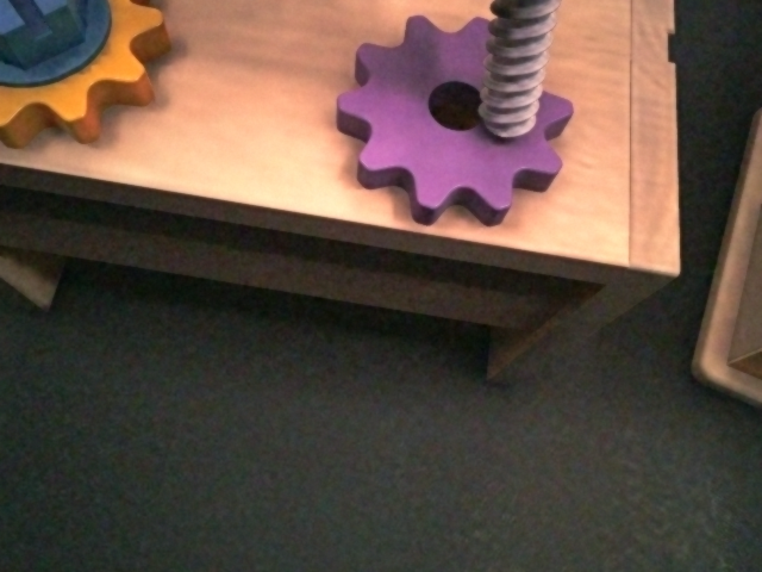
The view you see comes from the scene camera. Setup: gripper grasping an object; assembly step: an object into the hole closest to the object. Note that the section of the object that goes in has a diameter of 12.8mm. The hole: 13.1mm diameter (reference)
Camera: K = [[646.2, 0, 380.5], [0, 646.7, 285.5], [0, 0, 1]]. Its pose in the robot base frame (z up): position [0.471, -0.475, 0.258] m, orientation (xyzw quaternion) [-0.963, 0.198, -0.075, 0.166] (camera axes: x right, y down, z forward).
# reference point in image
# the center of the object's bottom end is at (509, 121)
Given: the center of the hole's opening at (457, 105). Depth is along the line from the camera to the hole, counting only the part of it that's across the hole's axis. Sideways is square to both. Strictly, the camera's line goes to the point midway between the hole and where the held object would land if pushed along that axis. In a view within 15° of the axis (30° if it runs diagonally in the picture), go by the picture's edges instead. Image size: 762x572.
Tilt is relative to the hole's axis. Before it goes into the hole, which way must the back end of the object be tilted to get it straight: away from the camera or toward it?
The back end must be tilted 12° toward the camera.
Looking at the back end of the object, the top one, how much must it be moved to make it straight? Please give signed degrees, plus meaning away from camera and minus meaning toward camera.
-12°
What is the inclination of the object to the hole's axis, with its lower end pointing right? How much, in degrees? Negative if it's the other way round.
11
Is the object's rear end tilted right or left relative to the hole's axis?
Left
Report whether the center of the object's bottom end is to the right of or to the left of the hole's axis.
Right
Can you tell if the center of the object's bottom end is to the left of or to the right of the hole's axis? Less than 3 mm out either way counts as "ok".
Right
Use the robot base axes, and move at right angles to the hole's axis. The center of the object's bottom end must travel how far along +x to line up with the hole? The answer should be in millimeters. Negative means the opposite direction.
-7.8
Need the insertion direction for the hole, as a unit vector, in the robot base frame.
[0.00, 0.00, -1.00]
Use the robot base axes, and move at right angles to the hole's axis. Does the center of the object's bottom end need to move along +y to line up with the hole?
Yes
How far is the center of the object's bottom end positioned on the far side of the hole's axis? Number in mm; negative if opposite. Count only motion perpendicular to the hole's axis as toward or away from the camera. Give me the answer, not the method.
-1.1
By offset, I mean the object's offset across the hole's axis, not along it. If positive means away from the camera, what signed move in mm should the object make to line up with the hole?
+1.1 mm
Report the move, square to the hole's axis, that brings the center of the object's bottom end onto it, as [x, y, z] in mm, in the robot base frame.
[-7.8, 9.3, 0.0]
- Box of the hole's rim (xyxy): [428, 81, 486, 130]
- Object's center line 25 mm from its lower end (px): (527, 17)
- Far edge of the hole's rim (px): (466, 83)
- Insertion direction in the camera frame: [-0.08, 0.35, 0.93]
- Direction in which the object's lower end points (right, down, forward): [0.03, 0.57, 0.82]
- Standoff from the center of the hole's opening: 2.4 mm
